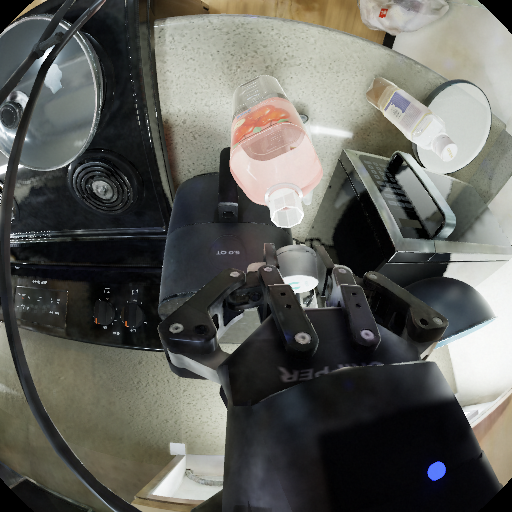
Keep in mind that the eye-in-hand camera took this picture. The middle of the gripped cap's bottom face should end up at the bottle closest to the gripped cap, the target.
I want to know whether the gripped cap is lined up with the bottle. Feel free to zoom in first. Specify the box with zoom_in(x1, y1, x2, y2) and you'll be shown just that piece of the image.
zoom_in(230, 200, 340, 310)
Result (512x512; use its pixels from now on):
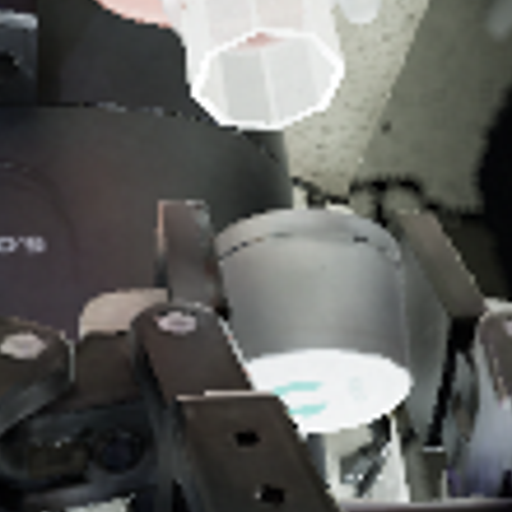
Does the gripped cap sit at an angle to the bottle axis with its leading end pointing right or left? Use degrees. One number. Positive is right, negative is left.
4
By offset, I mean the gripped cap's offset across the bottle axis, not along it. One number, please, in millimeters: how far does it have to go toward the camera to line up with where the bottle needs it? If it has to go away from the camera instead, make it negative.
+7.0 mm
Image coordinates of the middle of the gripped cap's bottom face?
(300, 262)
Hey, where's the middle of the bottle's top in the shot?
(267, 80)
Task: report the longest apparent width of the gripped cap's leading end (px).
199
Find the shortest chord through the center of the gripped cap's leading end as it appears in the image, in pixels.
104
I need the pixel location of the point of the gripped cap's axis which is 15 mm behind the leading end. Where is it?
(307, 347)
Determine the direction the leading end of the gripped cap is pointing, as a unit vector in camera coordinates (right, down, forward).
[0.01, -0.85, 0.52]
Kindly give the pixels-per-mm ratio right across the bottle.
5.9
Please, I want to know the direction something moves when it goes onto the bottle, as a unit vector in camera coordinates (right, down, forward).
[-0.06, -0.83, 0.55]
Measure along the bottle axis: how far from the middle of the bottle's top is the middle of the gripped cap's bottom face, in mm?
32.2 mm
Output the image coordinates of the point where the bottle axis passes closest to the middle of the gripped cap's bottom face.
(296, 238)
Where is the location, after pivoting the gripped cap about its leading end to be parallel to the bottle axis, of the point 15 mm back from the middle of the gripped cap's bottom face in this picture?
(314, 346)
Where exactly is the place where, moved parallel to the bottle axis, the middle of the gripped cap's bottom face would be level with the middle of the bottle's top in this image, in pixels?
(271, 107)
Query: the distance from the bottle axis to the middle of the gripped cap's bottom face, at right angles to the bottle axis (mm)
7.0
